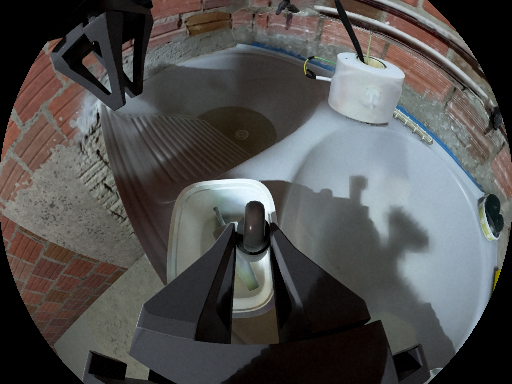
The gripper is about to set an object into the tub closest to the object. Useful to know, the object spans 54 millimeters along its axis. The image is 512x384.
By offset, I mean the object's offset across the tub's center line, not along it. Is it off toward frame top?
No
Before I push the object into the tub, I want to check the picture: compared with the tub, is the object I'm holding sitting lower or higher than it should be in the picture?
lower
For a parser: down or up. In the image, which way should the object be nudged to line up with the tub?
up
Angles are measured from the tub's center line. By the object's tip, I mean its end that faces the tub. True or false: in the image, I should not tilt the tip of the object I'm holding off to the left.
True
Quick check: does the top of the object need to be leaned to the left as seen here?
Yes.
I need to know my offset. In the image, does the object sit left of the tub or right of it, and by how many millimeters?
Right of it, 24.4 mm
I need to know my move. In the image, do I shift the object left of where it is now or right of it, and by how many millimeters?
Left of it, 24.4 mm
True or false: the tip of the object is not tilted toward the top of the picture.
True
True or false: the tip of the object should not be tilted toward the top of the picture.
False
